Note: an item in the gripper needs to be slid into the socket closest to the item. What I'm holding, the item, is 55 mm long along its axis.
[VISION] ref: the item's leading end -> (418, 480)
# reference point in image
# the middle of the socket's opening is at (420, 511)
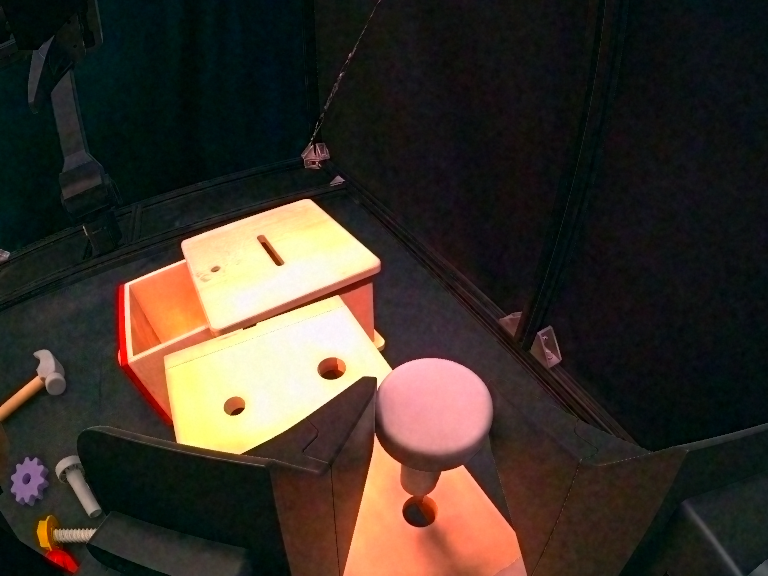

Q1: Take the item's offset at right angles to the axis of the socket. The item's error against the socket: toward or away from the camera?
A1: Away
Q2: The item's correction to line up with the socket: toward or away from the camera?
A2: Toward
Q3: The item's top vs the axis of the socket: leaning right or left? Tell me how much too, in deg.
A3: Right, 0.3°
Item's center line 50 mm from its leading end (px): (433, 411)
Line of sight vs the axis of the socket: 17.4°
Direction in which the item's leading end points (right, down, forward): [-0.01, 0.78, 0.63]
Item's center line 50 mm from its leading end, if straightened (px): (431, 414)
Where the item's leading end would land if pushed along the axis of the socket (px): (413, 503)
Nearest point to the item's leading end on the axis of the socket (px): (426, 488)
